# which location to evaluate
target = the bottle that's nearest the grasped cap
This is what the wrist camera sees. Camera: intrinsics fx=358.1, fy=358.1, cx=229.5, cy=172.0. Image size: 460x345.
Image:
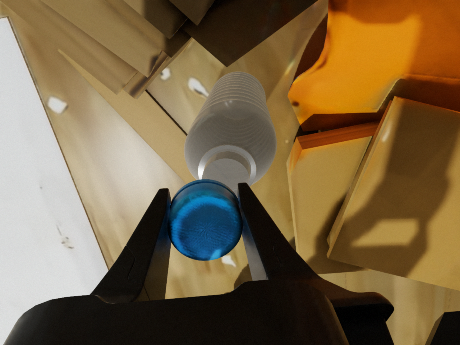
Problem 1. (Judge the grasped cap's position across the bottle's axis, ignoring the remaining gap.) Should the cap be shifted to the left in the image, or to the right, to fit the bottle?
It should be shifted to the right.
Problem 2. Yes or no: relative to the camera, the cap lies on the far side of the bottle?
No
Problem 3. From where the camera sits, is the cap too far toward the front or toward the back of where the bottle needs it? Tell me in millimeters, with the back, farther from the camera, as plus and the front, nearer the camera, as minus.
-2.6 mm
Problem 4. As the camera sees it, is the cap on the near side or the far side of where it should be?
the near side
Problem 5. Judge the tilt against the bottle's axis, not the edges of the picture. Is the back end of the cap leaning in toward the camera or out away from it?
toward
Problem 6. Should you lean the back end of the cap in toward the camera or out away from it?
away
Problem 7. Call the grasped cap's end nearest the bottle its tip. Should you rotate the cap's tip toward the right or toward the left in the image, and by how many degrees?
Toward the right, 4°
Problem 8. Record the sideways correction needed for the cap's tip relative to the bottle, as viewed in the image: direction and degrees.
Right, 4°
